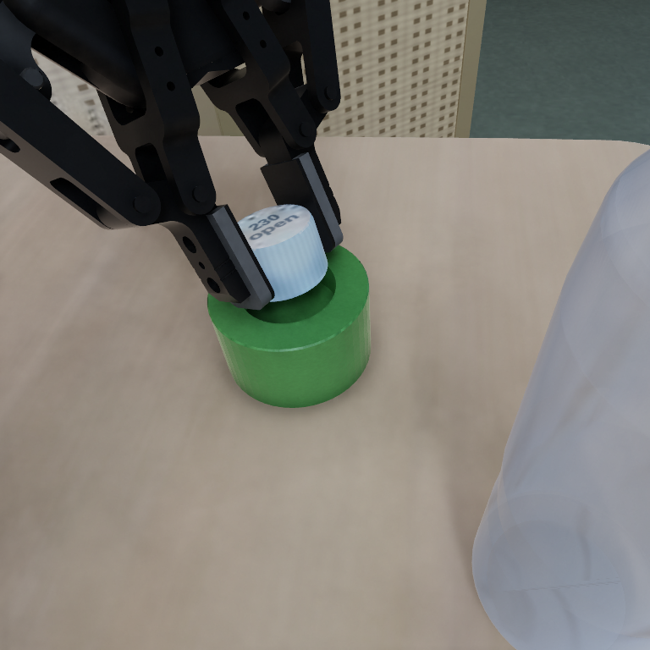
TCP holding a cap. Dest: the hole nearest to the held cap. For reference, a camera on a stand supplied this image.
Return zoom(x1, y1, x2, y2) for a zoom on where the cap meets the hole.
zoom(250, 180, 430, 360)
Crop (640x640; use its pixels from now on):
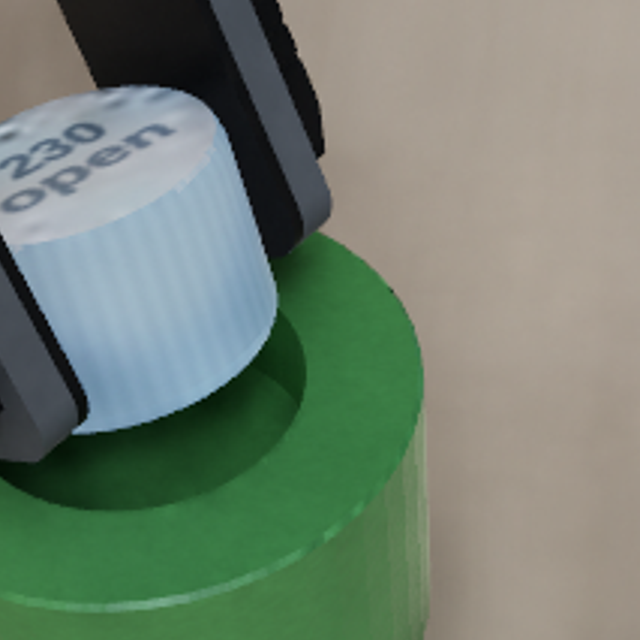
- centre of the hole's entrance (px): [134, 381]
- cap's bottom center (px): [129, 340]
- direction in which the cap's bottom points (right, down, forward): [0.24, 0.76, 0.61]
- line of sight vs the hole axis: 47 deg
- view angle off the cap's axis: 59 deg
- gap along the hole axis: 5 mm
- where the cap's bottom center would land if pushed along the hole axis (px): [135, 375]
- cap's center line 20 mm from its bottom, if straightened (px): [101, 195]

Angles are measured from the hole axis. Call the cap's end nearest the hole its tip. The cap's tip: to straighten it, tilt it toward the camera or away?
Away, by 11°.

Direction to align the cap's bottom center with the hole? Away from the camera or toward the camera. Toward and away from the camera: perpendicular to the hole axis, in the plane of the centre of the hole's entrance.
toward

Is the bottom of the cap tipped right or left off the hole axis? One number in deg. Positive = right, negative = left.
7

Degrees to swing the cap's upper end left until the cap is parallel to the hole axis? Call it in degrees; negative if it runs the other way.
-7
